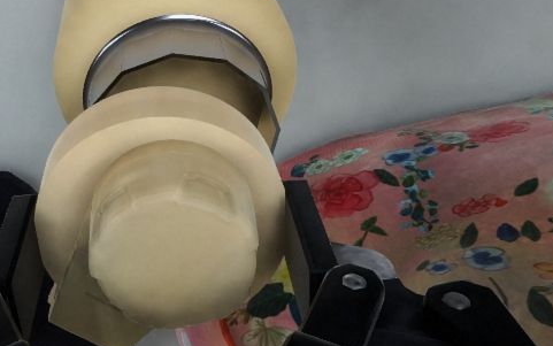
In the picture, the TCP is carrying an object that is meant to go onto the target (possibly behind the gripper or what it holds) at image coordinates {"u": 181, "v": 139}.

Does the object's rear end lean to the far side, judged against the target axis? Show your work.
Leading end at [158, 192]
30 mm back along its center line: [162, 256]
If it were straight, that would be at [163, 266]
The difference has a component of 9.3 px to the near side
At about 2.84 px/mm, that's 9.3 / 2.84 = 3.3 mm
Its rear end leans asin(3.3 / 30) = 6° that way, so its leading end points to the far side
Answer: no

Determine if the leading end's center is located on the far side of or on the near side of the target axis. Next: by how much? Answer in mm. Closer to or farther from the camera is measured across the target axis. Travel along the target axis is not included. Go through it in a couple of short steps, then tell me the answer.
Leading end at [158, 192], target at [181, 139]
Gap along the axis ≈ 22.1 mm
Pushed straight on, it lands at [156, 149]
Its miss has a component of 7.2 px to the far side
Scale that way ≈ 2.53 px/mm
Offset = 7.2 / 2.53 = 2.8 mm
Answer: far side, 2.8 mm
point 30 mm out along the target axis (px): [188, 199]
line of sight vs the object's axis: 33°
